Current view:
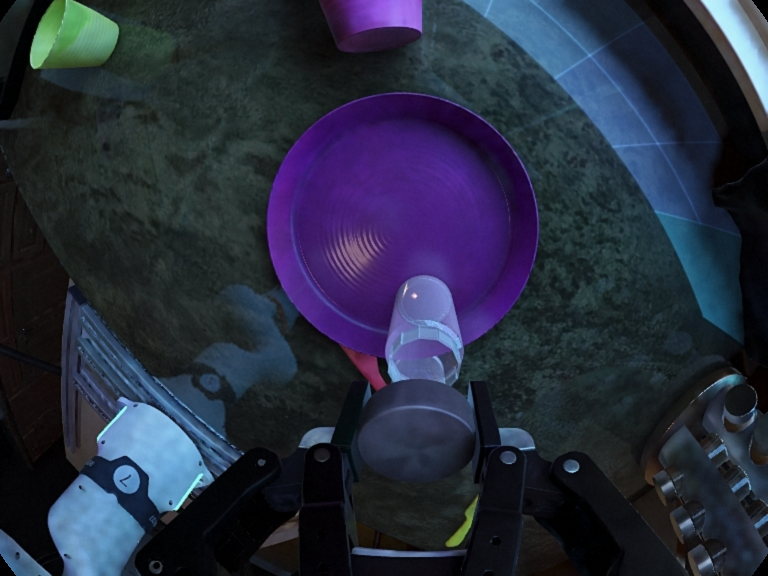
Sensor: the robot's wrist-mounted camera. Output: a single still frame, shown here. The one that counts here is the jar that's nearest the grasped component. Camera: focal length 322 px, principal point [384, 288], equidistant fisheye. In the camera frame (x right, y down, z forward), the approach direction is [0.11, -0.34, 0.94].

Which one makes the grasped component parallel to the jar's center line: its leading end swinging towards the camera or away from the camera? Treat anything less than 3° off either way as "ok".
ok
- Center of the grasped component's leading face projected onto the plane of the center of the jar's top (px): [419, 364]
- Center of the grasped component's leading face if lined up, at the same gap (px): [423, 426]
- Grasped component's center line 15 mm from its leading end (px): [416, 450]
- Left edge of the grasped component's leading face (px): [363, 419]
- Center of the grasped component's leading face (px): [417, 421]
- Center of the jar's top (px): [424, 368]
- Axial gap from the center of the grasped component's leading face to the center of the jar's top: 42 mm
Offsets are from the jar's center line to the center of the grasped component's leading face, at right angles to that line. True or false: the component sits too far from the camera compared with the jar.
False
